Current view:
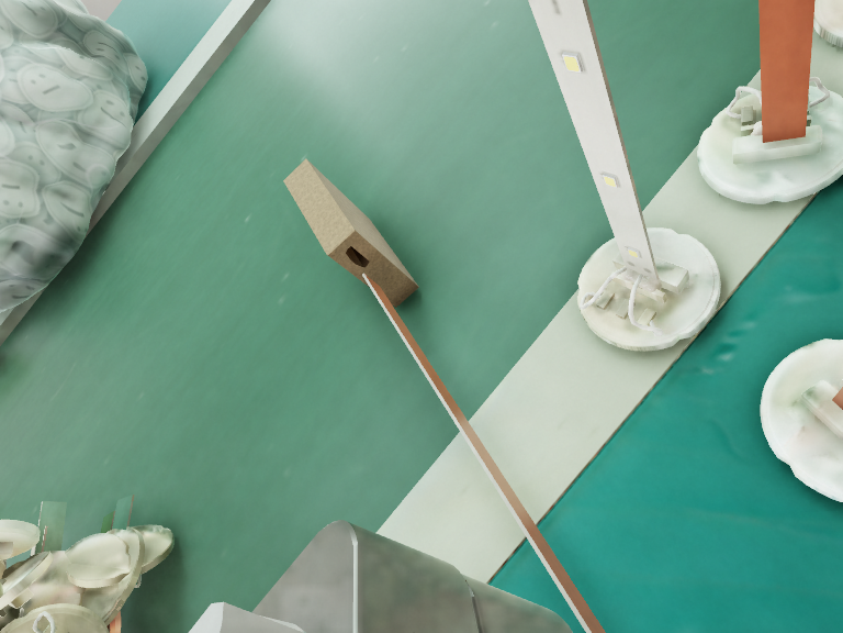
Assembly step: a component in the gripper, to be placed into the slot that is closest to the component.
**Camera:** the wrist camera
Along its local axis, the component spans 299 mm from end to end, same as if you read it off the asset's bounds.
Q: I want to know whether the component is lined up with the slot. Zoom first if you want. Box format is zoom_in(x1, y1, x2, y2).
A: zoom_in(300, 220, 440, 360)
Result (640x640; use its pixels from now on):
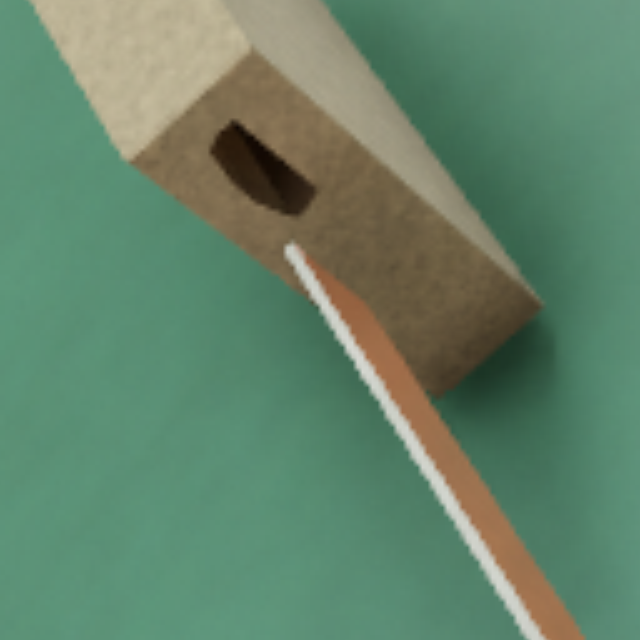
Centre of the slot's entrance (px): (261, 174)
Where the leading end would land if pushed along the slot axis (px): (275, 198)
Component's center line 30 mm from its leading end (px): (469, 517)
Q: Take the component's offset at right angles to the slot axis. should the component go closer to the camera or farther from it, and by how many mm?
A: closer to the camera, 3 mm
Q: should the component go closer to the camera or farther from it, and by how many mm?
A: closer to the camera, 3 mm
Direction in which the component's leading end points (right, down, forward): [-0.41, -0.62, 0.67]
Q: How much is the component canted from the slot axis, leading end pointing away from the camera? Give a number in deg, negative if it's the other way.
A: +5
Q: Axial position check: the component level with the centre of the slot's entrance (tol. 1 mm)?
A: No
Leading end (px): (325, 276)
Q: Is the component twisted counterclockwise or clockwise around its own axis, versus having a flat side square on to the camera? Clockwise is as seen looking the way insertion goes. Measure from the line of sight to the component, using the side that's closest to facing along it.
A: Counterclockwise
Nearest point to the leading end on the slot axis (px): (311, 252)
